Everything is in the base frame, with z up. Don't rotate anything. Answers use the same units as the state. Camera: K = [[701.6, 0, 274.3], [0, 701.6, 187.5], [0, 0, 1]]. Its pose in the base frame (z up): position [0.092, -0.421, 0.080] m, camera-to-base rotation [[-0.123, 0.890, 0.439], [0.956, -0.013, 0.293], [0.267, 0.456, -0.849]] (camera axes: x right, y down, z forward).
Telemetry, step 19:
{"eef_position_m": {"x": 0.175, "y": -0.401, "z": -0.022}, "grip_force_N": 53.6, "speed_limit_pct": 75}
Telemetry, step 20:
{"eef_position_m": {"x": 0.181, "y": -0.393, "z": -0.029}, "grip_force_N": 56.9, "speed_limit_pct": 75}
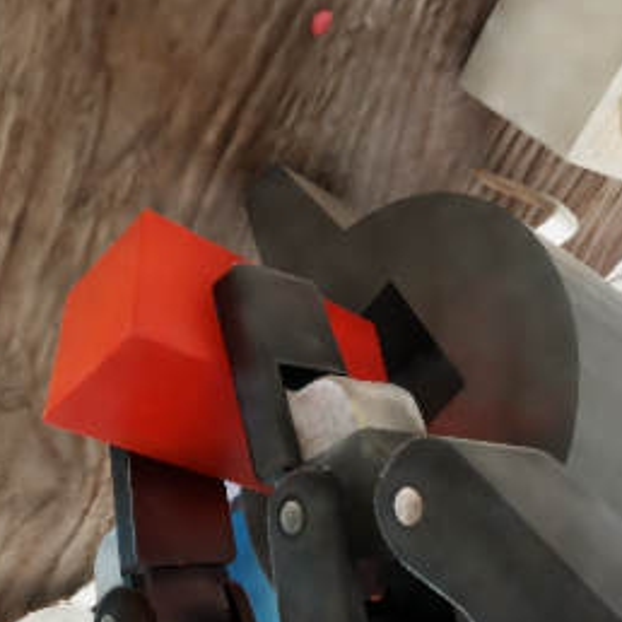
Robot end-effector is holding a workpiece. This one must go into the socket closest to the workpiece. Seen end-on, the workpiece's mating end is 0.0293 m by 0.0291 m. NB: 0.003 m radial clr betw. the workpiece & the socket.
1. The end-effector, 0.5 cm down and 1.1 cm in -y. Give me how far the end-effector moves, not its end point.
{"x": 0.000, "y": -0.011, "z": -0.005}

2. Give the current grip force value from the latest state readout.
56.9 N

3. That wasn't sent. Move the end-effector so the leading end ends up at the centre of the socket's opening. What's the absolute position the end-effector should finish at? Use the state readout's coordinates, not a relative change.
{"x": 0.175, "y": -0.387, "z": -0.029}

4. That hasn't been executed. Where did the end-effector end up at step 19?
{"x": 0.175, "y": -0.401, "z": -0.022}
